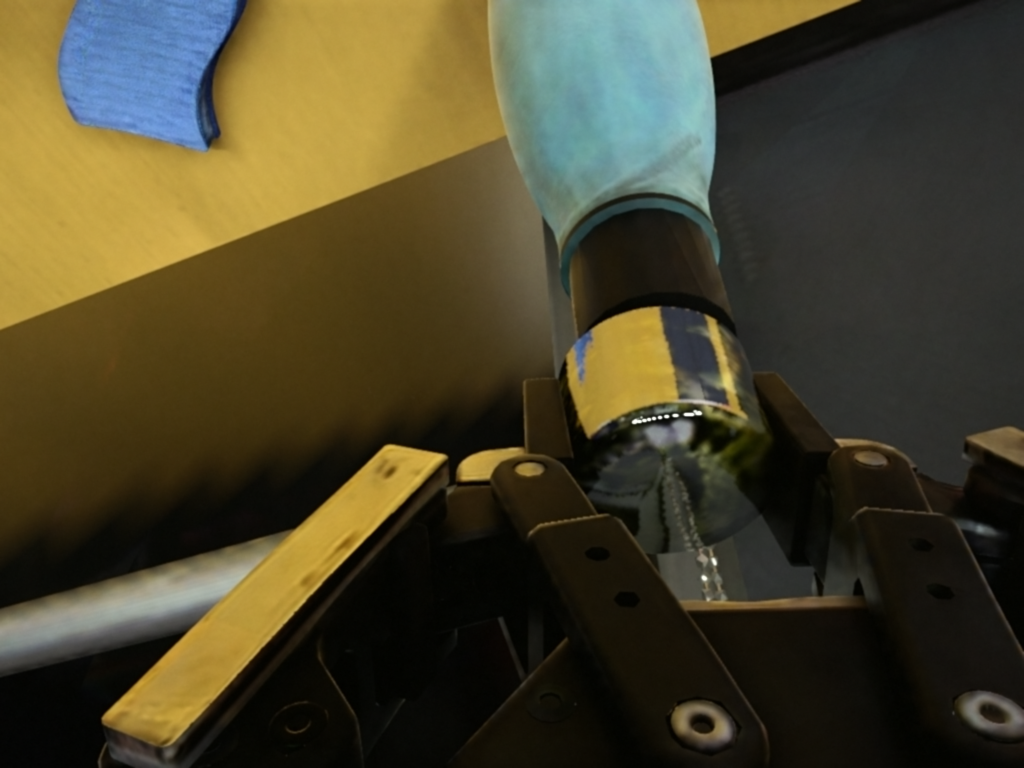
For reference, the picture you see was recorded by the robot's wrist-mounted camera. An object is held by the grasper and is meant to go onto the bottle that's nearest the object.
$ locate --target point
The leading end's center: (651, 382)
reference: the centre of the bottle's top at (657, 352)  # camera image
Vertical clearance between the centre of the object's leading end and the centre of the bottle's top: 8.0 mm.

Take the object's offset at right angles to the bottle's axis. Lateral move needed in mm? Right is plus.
2 mm
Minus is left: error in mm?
-2 mm
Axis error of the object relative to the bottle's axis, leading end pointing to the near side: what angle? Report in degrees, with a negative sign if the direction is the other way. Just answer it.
-7
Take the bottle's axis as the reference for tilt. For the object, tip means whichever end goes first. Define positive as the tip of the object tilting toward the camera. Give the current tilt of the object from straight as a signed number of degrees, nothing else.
-7
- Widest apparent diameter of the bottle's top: 161 px
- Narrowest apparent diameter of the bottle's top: 110 px
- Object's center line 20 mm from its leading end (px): (664, 451)
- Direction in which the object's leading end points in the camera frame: [0.01, -0.65, 0.76]
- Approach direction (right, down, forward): [-0.03, -0.73, 0.68]
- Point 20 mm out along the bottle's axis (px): (672, 424)
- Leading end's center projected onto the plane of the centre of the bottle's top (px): (646, 355)
